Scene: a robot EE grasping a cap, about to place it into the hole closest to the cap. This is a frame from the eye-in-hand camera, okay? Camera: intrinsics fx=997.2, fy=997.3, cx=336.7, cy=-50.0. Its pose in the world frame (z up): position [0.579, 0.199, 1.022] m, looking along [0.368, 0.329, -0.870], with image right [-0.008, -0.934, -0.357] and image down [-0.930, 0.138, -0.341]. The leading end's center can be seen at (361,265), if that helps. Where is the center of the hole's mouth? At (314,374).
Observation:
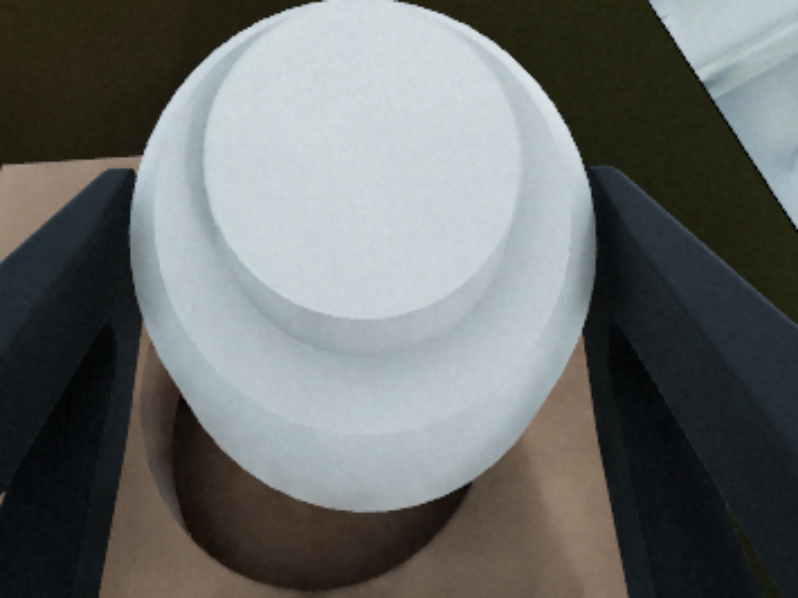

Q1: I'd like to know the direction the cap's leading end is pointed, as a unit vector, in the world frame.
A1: [-0.21, 0.32, -0.92]

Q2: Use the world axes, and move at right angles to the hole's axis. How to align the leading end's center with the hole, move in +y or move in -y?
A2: +y

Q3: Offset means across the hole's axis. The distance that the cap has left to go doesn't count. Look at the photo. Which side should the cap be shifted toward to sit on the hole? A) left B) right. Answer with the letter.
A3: A

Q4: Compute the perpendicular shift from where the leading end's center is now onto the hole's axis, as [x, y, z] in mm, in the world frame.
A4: [-0.3, 7.8, 2.3]

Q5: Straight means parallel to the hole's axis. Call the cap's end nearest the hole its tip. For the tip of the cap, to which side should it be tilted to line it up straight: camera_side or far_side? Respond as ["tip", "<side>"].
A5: ["tip", "camera_side"]

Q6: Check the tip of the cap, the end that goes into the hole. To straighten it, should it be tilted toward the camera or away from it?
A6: Toward the camera

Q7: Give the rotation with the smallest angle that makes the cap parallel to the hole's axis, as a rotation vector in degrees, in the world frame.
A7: [-3, 9, 4]
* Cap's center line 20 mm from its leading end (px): (359,202)
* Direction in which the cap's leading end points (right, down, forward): [0.03, 0.55, 0.83]
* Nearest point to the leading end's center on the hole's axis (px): (287,268)
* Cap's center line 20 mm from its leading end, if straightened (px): (348,168)
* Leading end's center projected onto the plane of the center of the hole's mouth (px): (376,371)
